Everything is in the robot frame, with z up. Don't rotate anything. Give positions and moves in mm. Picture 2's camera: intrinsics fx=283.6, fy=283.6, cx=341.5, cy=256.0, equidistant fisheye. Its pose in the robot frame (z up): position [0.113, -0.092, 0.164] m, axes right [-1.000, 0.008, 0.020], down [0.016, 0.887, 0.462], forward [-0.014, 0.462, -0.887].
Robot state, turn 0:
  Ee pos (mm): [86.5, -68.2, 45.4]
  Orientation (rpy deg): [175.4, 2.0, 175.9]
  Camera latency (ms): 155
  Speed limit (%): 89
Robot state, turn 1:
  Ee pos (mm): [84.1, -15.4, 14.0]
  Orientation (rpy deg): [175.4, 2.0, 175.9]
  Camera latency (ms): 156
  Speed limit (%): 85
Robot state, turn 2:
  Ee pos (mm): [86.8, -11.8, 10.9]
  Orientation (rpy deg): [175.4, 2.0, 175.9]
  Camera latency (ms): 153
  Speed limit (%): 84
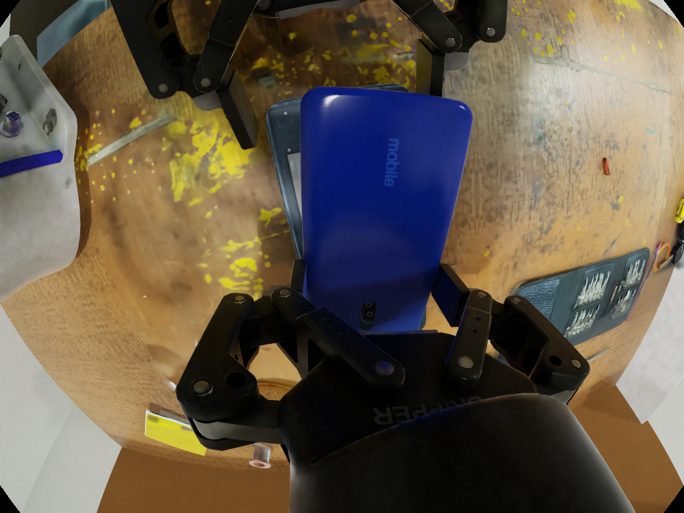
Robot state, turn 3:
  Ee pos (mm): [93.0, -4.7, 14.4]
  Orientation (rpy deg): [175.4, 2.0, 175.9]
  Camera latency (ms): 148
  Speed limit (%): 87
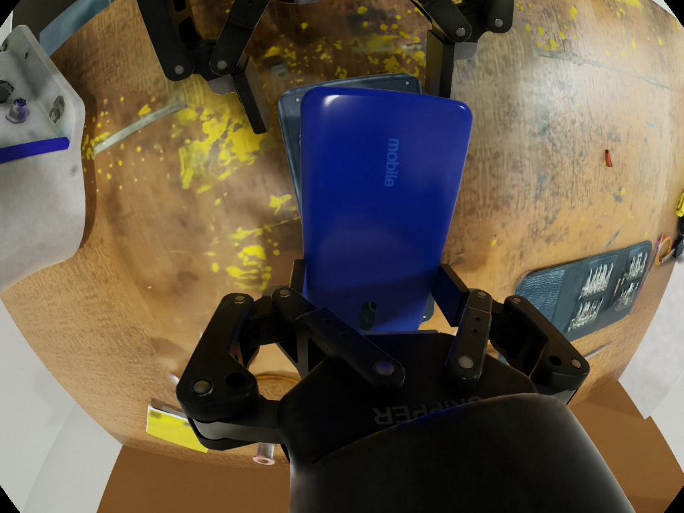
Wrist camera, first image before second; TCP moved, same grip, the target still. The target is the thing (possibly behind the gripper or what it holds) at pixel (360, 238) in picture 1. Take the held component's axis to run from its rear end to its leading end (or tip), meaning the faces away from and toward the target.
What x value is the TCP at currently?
93.0
